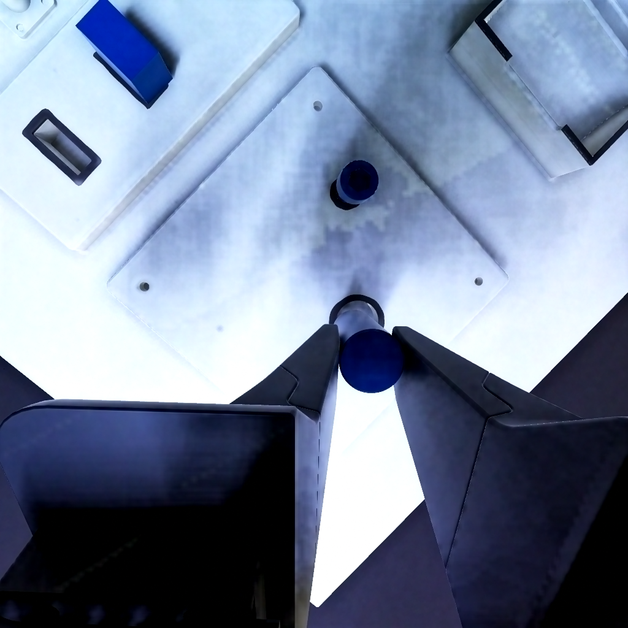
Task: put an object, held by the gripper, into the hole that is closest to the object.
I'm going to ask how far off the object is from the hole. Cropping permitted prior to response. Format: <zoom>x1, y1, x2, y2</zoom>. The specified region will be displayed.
<zoom>280, 280, 430, 430</zoom>
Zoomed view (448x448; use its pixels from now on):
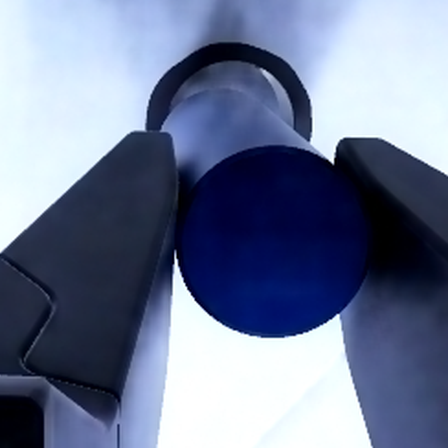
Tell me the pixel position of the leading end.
[220, 151]
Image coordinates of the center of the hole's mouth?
[231, 126]
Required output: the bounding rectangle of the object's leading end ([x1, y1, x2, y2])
[156, 88, 284, 214]
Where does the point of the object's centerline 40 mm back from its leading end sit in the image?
[257, 218]
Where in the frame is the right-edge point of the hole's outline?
[296, 125]
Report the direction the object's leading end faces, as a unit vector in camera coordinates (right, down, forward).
[0.02, -0.10, 0.99]
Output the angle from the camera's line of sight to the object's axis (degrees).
10°
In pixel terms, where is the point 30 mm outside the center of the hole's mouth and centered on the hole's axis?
[294, 167]
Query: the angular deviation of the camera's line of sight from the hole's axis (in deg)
15°
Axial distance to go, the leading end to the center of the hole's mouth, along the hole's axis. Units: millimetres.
Can't tell exactly from nearly end-on: roughly 0 to 15 mm. A side view would settle it.
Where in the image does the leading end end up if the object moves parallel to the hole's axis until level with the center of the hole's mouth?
[212, 145]
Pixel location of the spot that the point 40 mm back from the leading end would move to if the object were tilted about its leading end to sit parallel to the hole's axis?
[313, 224]
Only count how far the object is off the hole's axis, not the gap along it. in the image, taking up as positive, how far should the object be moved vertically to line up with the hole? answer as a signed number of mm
+2.4 mm
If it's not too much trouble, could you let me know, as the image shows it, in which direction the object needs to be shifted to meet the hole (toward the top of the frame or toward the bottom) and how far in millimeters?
Toward the top of the frame, 2.4 mm
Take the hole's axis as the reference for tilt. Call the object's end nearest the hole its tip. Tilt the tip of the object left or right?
Left
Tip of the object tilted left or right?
Right
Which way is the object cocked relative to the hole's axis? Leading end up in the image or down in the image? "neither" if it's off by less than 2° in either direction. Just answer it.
neither
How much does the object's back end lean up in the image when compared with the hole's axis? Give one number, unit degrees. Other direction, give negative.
1
